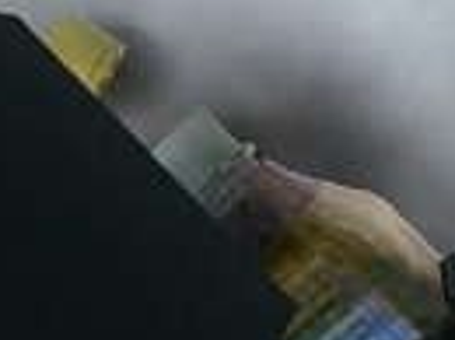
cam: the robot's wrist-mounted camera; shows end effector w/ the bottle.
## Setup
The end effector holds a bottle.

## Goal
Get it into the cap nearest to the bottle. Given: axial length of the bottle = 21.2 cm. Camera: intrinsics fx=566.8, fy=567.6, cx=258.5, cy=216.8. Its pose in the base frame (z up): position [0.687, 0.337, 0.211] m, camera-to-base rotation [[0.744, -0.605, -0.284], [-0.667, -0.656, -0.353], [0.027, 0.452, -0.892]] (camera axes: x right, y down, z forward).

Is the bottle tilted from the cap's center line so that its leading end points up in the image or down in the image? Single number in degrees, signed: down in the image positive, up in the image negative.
-14
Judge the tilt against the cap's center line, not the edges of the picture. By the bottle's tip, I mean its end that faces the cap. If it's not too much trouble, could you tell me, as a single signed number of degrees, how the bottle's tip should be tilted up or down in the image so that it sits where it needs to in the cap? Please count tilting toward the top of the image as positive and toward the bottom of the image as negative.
-14°
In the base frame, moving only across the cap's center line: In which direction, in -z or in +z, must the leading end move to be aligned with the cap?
-z
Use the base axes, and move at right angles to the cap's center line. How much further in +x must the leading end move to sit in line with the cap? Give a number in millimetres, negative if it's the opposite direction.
-2.1
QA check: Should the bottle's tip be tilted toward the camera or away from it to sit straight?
The tip should be tilted 16° toward the camera.
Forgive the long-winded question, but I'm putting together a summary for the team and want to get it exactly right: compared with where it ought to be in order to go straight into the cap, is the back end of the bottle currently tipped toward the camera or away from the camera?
Toward
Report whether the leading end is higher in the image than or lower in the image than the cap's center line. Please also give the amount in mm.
Lower, 1.5 mm
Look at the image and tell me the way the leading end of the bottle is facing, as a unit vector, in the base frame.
[-0.09, 0.94, -0.33]
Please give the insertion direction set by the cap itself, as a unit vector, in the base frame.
[-0.25, 0.97, 0.00]
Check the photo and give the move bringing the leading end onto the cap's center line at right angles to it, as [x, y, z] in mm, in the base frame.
[-2.1, -0.5, -10.5]
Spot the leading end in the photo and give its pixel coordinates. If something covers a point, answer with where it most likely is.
x=174, y=137
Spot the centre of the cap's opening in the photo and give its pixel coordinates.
x=101, y=87
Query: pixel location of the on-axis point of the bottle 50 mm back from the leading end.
x=287, y=251
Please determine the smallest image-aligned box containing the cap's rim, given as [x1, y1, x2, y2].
[80, 52, 121, 122]
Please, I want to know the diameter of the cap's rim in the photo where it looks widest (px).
81 px
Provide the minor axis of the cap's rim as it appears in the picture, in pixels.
6 px
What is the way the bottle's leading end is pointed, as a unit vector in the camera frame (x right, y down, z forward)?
[-0.70, -0.71, -0.01]
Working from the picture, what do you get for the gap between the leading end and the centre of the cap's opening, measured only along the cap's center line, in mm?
26.8 mm
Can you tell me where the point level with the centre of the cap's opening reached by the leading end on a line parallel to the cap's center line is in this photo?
x=96, y=90
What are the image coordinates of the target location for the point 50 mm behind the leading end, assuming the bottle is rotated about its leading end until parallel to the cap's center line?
x=303, y=215
